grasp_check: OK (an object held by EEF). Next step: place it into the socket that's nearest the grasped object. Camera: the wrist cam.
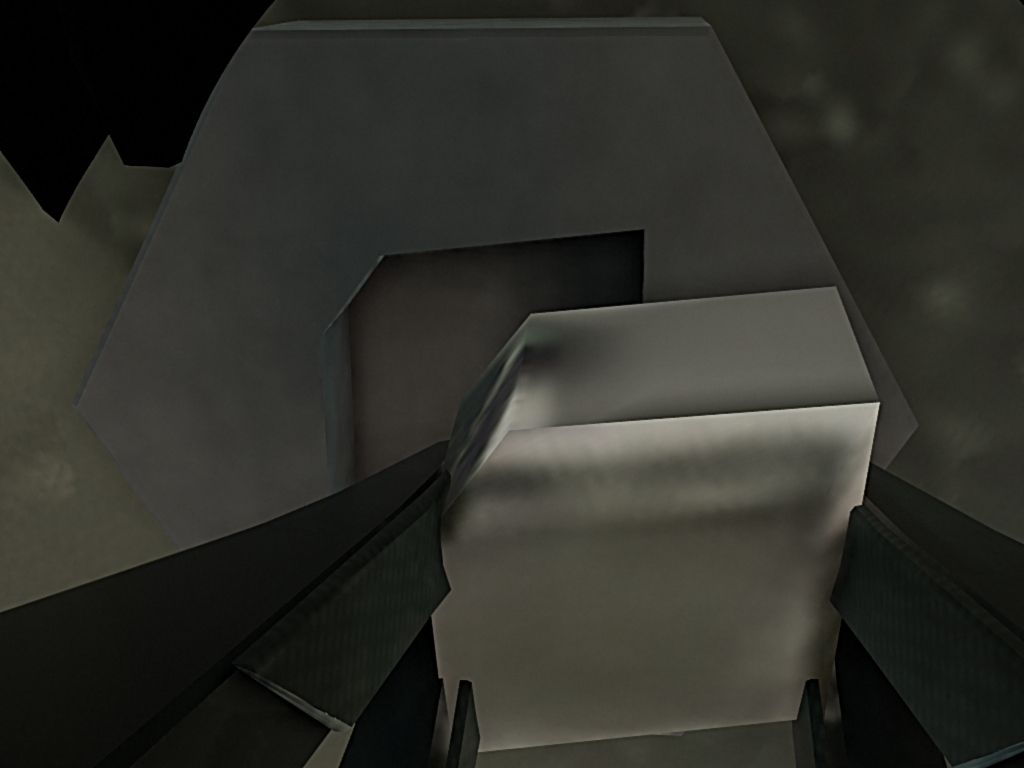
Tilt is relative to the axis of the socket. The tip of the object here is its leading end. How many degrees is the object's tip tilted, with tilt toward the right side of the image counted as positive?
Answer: -1.9°

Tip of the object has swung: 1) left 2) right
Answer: 1

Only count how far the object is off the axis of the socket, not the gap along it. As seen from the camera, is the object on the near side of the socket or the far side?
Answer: near

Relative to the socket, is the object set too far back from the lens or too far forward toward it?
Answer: Too far forward toward the lens, 5.3 mm.

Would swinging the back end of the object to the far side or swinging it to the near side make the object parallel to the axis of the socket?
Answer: Near side

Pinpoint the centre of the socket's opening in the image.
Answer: [478, 416]

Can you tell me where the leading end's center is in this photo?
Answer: [634, 479]

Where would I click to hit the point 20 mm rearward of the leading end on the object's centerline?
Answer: [634, 619]

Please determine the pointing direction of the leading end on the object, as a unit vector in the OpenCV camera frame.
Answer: [0.09, -0.47, 0.88]

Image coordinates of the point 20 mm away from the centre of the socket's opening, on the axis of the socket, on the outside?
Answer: [451, 491]

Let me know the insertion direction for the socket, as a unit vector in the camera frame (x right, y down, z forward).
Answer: [0.10, -0.34, 0.94]

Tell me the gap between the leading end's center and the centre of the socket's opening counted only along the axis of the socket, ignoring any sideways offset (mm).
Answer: 20.9 mm

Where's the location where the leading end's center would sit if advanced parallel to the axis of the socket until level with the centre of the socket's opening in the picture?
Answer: [635, 401]

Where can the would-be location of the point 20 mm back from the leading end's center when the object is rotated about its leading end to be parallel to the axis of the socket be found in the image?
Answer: [633, 587]

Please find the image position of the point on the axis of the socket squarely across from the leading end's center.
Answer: [450, 495]
